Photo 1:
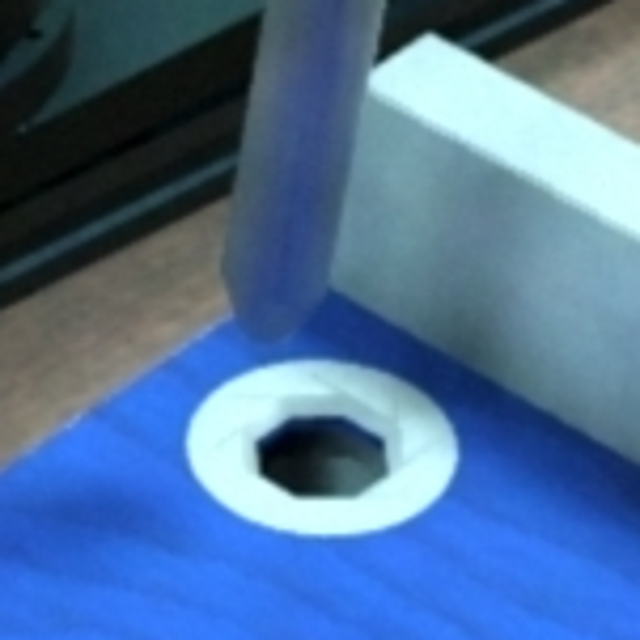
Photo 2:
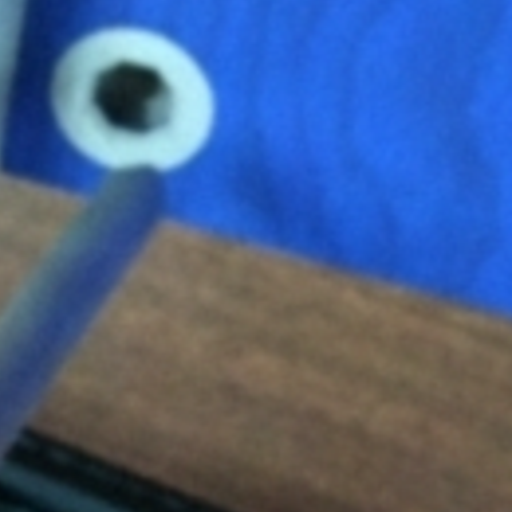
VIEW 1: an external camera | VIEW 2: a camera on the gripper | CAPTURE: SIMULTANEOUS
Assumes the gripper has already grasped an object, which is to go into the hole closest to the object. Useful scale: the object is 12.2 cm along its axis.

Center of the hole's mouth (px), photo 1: (322, 446)
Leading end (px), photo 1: (265, 333)
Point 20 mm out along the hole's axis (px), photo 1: (335, 209)
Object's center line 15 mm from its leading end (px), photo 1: (299, 145)
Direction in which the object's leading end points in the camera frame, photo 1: [-0.15, 0.80, 0.58]
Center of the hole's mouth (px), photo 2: (131, 101)
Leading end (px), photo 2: (149, 176)
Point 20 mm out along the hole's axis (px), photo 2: (89, 192)
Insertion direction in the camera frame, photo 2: [0.32, -0.41, 0.85]
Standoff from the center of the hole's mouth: 1.2 cm
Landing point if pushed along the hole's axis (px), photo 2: (171, 123)
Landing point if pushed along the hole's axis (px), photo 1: (259, 471)
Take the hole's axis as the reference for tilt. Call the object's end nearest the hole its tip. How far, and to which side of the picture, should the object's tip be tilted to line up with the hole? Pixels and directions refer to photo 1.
6° to the right
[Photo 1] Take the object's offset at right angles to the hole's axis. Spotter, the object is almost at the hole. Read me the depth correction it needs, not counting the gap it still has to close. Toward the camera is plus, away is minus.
-3 mm
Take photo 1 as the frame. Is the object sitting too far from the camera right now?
No
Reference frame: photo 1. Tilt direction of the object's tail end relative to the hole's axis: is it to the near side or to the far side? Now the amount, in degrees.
3 deg to the far side
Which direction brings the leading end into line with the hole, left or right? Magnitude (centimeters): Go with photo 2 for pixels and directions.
0.5 cm left
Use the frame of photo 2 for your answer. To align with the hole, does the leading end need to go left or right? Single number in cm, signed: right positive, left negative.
-0.5
